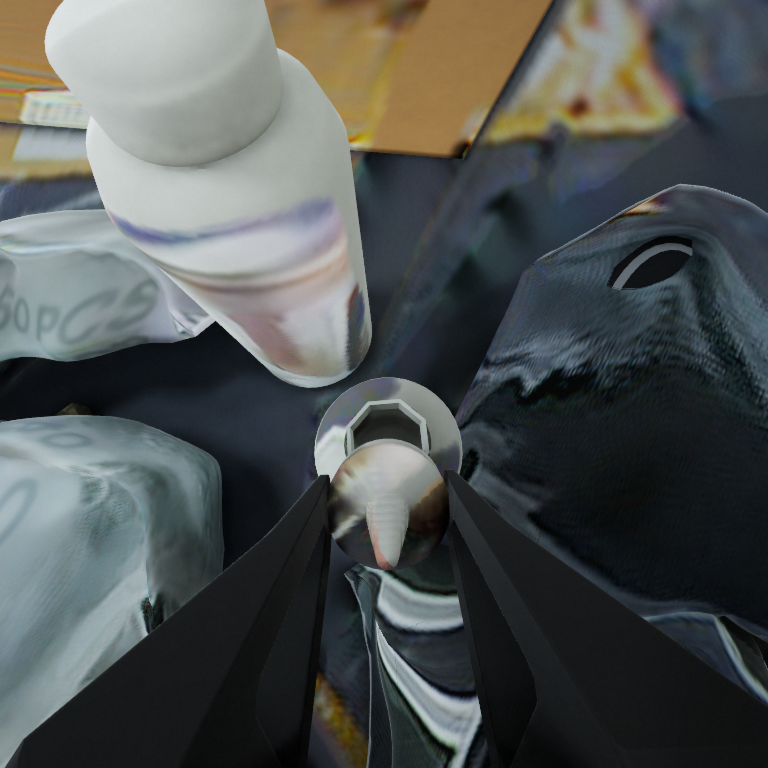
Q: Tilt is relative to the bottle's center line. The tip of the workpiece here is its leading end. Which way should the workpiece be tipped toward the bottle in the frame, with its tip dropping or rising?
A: dropping
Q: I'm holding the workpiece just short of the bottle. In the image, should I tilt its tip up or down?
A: Down
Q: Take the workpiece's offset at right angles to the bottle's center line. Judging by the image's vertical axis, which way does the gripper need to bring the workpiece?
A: Up
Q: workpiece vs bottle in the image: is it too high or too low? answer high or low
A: low
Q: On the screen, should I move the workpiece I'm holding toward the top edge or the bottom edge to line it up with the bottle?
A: top
